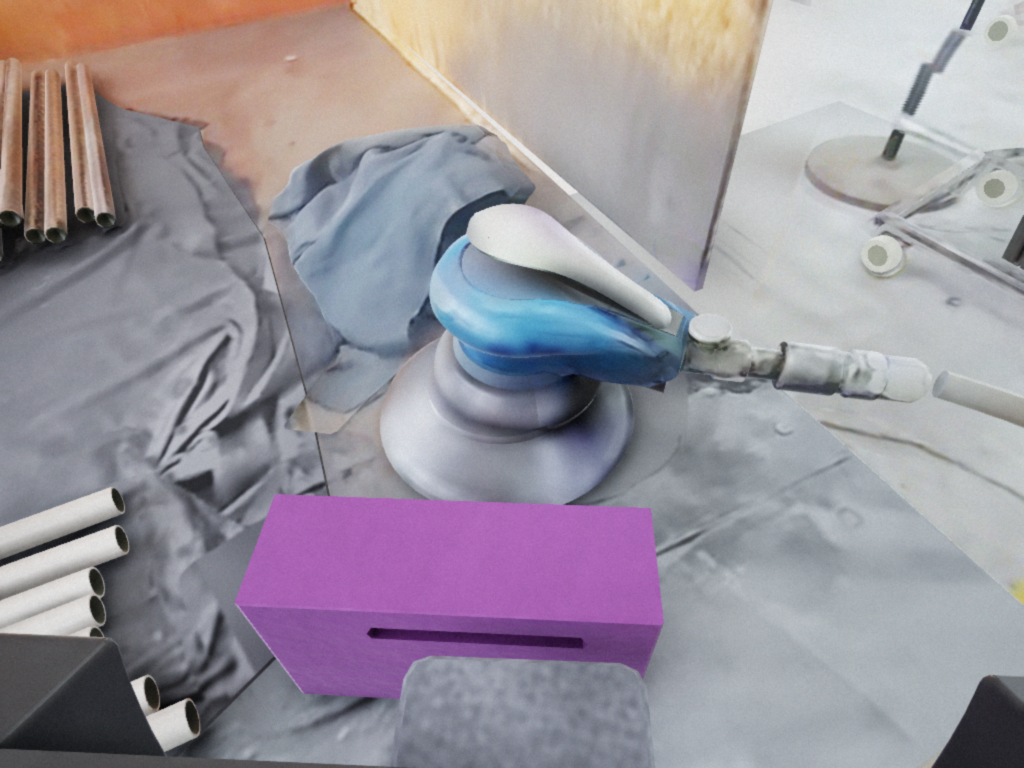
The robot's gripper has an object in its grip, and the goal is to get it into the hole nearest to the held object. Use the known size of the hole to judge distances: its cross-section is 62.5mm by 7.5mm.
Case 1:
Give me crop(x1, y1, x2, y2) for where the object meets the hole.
crop(260, 178, 850, 768)
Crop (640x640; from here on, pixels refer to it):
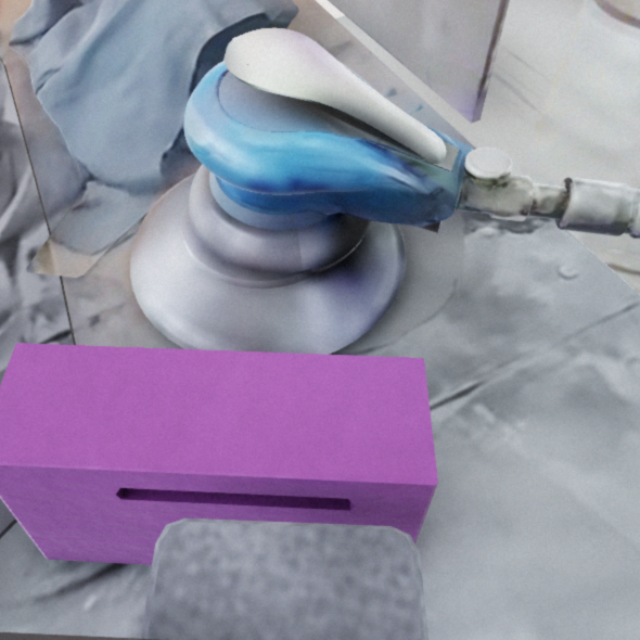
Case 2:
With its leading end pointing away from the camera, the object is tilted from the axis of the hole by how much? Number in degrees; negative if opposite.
+2
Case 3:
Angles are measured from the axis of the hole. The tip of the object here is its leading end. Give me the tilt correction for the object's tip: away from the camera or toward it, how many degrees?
Toward the camera, 2°
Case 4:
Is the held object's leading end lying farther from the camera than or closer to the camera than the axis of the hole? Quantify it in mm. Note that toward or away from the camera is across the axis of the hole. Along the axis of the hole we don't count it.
Closer, 14.6 mm
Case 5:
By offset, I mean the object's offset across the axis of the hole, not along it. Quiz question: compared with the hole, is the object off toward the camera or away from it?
Toward it
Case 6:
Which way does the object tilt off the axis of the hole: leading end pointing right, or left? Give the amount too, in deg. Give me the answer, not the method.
Left, 1 degree
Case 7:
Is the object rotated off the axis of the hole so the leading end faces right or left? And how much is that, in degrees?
Left, 1 degree
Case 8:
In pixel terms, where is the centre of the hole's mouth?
(234, 499)
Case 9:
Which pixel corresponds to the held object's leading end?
(287, 521)
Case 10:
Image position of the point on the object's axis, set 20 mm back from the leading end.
(284, 617)
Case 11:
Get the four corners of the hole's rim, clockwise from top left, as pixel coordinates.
(112, 487), (355, 499), (353, 510), (117, 499)
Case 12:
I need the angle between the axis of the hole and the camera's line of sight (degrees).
68 degrees
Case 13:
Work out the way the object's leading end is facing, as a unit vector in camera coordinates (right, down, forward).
[0.04, -0.70, 0.71]
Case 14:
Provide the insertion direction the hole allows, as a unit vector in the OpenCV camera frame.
[0.05, -0.72, 0.69]
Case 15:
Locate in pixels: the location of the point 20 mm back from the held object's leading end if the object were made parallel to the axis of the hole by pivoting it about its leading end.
(283, 617)
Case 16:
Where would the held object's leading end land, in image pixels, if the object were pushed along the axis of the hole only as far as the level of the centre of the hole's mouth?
(289, 479)
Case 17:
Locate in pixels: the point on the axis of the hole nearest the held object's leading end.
(230, 540)
